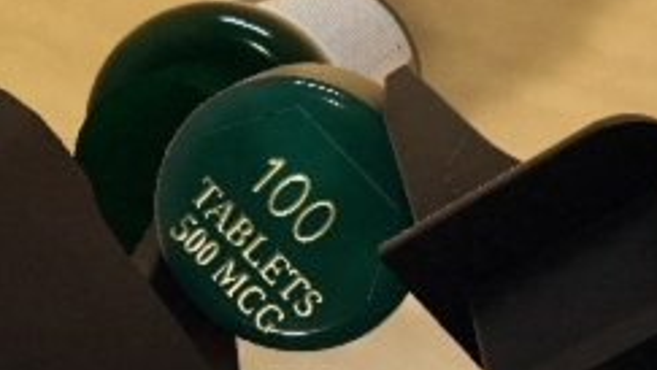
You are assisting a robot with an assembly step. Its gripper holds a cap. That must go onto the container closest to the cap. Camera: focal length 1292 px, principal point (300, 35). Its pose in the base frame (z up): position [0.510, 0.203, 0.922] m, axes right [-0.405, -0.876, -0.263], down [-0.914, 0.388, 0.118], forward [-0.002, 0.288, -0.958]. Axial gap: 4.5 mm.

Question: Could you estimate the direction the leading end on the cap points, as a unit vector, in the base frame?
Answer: [0.00, 0.02, -1.00]
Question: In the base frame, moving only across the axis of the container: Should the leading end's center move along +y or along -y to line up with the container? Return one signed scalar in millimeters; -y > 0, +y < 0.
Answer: -24
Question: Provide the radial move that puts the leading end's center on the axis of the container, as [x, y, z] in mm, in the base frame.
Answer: [11.4, 24.4, 0.0]
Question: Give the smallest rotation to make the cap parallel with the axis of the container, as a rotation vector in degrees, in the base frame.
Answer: [-1, 0, 0]
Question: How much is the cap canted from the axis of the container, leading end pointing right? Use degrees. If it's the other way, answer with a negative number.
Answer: -1
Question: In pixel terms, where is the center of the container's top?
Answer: (160, 172)
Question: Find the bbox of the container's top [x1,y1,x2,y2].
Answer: [73, 78, 252, 265]
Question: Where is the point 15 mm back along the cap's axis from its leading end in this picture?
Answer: (289, 214)
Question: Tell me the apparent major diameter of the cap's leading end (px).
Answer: 259 px
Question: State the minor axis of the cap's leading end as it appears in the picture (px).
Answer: 243 px
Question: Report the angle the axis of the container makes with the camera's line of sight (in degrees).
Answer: 25°
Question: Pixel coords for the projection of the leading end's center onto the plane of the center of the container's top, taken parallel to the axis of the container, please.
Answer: (321, 183)
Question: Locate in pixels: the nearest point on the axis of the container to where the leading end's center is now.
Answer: (150, 178)
